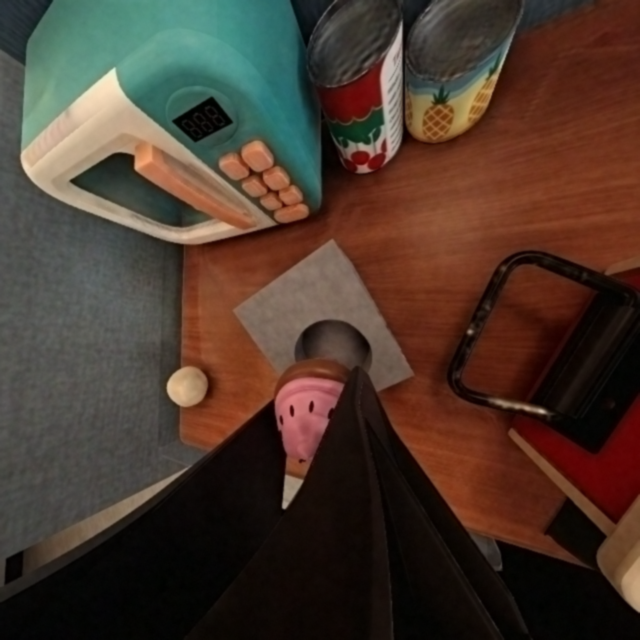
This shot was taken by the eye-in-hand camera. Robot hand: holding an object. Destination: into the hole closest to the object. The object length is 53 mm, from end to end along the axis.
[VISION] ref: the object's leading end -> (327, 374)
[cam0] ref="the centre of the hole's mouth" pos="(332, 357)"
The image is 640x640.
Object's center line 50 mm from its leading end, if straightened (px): (312, 436)
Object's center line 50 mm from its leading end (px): (310, 450)
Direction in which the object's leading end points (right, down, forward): [0.18, -0.39, 0.90]
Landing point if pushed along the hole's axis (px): (330, 364)

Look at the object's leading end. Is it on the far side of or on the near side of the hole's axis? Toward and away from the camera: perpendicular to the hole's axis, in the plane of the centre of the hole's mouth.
Far side
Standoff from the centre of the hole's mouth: 13 mm

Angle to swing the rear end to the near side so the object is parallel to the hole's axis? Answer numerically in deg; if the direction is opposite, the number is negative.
9.0

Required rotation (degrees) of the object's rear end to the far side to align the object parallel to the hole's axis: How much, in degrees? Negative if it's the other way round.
-9.0
